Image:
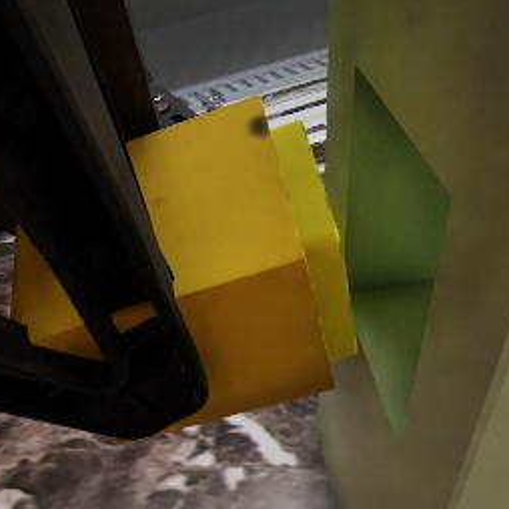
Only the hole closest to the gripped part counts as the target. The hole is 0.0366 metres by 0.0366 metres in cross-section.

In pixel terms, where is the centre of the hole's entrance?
[378, 260]
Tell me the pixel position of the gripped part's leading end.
[331, 242]
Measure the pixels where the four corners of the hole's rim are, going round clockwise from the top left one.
[355, 63], [452, 197], [400, 449], [341, 291]
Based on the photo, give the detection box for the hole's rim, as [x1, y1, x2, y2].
[341, 63, 452, 449]
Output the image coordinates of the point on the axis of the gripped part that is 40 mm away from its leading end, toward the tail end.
[88, 316]
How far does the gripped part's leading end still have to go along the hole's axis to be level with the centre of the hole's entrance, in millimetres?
4.3 mm
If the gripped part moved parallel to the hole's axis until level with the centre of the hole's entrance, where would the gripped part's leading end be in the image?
[359, 238]
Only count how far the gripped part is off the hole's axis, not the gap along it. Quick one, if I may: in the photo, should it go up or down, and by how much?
Down, 3.3 mm
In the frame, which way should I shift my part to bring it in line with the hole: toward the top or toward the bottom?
bottom
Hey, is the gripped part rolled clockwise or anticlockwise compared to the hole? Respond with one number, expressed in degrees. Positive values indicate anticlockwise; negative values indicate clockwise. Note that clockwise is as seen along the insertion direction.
-14
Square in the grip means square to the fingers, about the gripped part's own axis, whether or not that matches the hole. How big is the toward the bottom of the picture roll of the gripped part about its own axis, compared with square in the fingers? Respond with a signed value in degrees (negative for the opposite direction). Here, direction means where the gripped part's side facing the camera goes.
13
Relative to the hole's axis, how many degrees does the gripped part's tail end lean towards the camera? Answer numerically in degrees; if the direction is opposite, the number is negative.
-7
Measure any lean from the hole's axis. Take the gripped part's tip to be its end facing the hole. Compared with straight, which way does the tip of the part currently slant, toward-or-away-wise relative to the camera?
Toward the camera
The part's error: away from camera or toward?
Away from the camera.
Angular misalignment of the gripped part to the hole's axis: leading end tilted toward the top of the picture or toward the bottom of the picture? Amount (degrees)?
Up, 9 degrees
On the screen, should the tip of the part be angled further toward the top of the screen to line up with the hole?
No
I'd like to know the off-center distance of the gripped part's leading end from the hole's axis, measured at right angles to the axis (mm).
10.0 mm
